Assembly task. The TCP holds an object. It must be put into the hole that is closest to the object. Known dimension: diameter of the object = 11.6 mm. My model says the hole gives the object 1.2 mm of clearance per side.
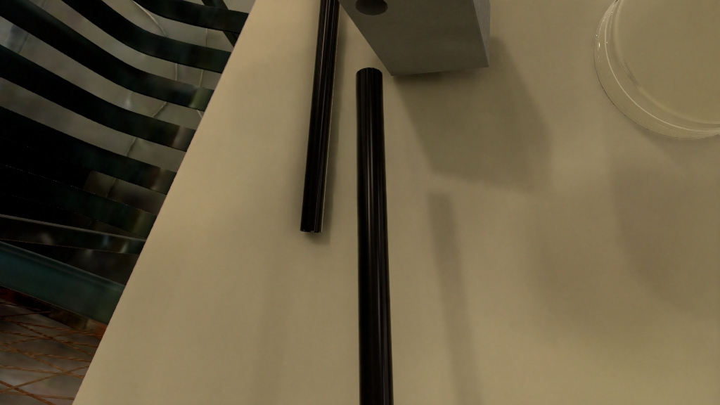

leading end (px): (369, 75)
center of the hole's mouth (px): (371, 6)
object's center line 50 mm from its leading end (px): (371, 184)
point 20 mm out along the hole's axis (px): (368, 51)
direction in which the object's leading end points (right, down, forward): [-0.01, -0.94, 0.35]
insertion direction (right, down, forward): [0.06, -0.99, 0.15]
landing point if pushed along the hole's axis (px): (372, 14)
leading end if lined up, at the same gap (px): (367, 69)

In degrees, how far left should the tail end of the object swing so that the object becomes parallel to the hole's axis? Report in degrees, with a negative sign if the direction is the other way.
4

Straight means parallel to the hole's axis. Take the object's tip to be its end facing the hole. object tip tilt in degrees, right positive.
-4

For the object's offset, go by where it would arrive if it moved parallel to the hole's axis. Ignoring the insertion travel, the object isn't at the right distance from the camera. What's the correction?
Bring it closer to the camera.

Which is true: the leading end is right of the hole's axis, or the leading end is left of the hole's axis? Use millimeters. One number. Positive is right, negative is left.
0.9

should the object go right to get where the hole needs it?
no

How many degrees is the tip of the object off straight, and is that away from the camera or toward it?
12°, away from the camera
